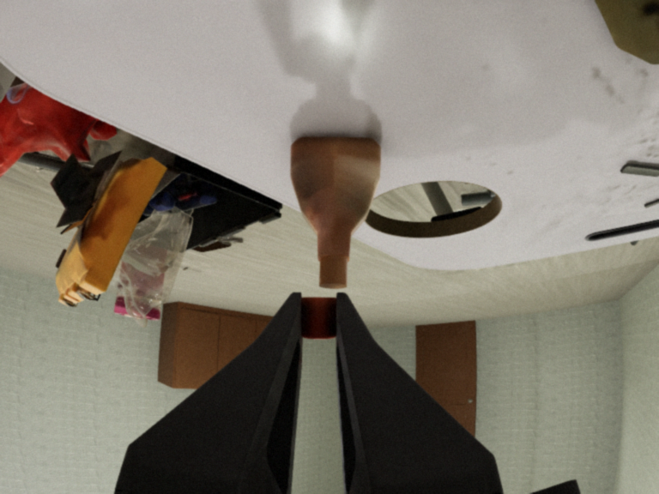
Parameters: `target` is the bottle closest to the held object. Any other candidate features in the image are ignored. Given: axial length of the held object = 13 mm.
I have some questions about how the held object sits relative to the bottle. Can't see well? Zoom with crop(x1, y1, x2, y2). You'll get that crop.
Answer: crop(260, 280, 360, 380)
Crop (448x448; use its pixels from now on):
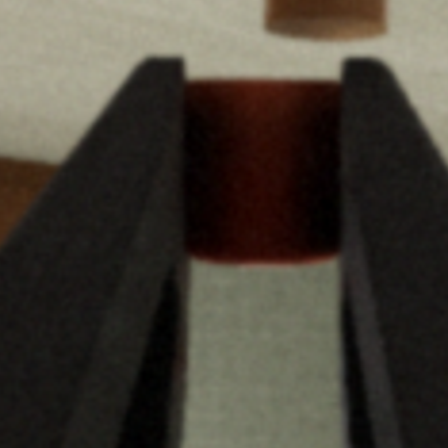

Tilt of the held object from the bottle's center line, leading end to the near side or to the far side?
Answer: Near side

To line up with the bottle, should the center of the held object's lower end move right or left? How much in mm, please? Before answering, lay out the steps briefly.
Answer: Leading end at (263,79), bottle at (326,29)
Gap along the axis ≈ 3.8 mm
Pushed straight on, it lands at (265,28)
Its miss has a component of 61.0 px left
Scale that way ≈ 13.47 px/mm
Offset = 61.0 / 13.47 = 4.5 mm
Answer: Right, 4.5 mm

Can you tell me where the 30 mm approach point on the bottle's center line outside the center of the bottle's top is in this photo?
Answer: (316,436)

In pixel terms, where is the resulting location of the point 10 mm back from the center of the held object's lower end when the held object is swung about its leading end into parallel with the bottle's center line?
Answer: (259,214)
